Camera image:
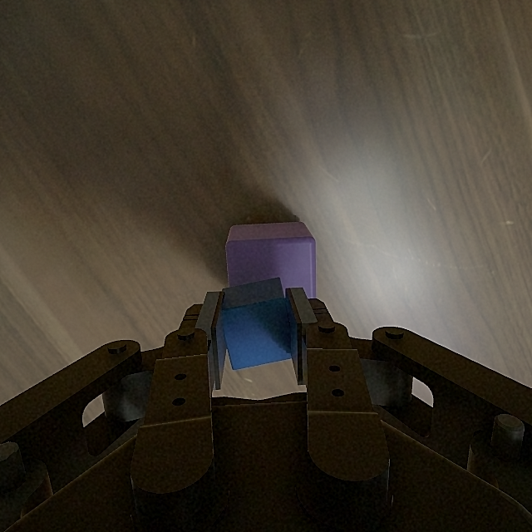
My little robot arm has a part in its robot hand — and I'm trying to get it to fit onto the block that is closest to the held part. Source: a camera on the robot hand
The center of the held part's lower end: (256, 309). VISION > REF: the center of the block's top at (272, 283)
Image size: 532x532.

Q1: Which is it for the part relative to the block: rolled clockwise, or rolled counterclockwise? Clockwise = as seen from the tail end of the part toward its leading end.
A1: Counterclockwise
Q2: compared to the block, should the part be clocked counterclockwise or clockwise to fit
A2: clockwise
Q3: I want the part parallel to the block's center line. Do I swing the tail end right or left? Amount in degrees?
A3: 1° left
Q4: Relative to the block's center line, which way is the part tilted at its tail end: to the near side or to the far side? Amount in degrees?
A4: 1° to the near side
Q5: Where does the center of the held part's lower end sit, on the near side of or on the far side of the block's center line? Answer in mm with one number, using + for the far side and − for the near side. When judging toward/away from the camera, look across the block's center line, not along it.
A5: 5
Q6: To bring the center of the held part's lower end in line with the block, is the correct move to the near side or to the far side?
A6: Near side
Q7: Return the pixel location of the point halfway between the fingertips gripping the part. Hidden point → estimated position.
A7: (256, 318)
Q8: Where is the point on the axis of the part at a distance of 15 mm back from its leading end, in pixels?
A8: (257, 324)
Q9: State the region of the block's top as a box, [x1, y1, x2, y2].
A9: [225, 238, 316, 325]
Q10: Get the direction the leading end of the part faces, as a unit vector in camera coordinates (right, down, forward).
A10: [-0.04, -0.28, 0.96]
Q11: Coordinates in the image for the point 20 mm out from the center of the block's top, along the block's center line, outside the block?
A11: (274, 299)
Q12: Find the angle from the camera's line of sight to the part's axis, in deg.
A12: 23
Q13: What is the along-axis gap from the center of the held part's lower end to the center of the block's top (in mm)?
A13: 17
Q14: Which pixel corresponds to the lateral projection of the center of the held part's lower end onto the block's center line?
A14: (274, 296)
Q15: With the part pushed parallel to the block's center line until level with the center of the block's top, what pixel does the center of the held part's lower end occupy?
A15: (256, 294)
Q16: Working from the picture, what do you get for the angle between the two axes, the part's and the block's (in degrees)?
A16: 1
